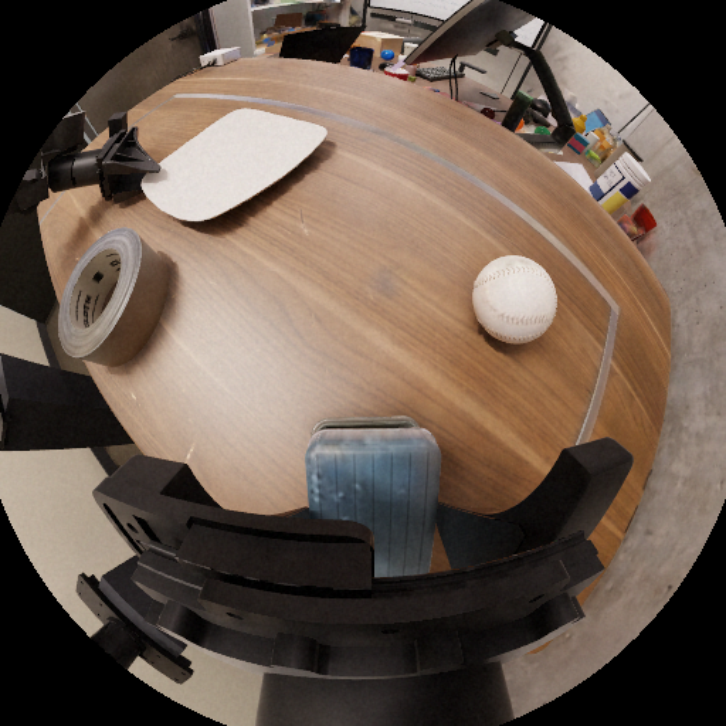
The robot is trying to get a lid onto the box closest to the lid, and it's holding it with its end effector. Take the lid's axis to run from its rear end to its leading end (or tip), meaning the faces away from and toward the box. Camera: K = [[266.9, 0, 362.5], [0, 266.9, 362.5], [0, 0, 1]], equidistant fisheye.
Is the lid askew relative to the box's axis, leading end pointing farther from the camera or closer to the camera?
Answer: Closer
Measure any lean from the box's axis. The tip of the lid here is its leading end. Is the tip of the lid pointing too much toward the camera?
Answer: Yes
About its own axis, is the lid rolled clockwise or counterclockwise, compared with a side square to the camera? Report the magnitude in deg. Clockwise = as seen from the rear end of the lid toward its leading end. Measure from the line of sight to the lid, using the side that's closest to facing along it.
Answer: 2.3° clockwise
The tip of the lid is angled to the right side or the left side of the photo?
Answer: It is angled to the right side.
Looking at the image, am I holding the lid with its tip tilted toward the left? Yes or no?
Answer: No
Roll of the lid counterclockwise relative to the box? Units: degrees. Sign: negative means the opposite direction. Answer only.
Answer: -0.1
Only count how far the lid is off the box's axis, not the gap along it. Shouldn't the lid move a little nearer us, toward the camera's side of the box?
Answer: Yes
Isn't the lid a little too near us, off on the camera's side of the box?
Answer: No
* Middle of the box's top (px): (369, 502)
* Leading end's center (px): (372, 514)
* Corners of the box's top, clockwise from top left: (313, 422), (420, 419), (418, 563), (321, 569)
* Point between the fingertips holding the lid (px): (372, 512)
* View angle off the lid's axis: 32.2°
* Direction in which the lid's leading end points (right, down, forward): [0.01, 0.01, 1.00]
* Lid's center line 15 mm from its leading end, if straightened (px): (375, 523)
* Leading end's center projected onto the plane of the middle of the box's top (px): (370, 507)
